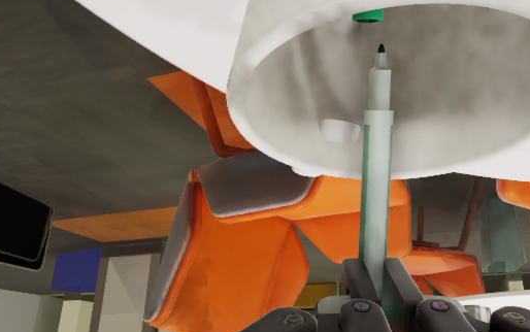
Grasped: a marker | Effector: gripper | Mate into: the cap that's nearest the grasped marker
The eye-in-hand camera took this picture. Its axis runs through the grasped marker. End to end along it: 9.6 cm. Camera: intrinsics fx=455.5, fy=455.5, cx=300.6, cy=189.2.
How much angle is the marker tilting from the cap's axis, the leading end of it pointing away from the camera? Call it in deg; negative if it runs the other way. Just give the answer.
-1
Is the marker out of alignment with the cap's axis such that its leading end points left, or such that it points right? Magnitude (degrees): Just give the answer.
1° left
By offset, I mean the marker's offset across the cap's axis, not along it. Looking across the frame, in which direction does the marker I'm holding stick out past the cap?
To the right.
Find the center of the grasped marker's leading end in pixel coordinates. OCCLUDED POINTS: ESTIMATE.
[381, 43]
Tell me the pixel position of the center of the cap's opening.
[367, 20]
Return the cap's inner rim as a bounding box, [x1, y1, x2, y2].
[356, 18, 378, 22]
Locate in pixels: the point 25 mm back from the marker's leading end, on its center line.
[378, 120]
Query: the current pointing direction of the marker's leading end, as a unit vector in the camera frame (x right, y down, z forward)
[0.01, -0.98, -0.21]
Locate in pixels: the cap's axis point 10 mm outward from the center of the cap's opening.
[365, 52]
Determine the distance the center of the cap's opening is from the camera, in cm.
16.2 cm
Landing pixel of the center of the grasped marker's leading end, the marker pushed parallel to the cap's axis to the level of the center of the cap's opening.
[382, 19]
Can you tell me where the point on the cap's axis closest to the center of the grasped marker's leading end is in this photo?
[366, 44]
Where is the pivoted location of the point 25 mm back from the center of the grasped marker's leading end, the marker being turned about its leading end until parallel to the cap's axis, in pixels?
[377, 120]
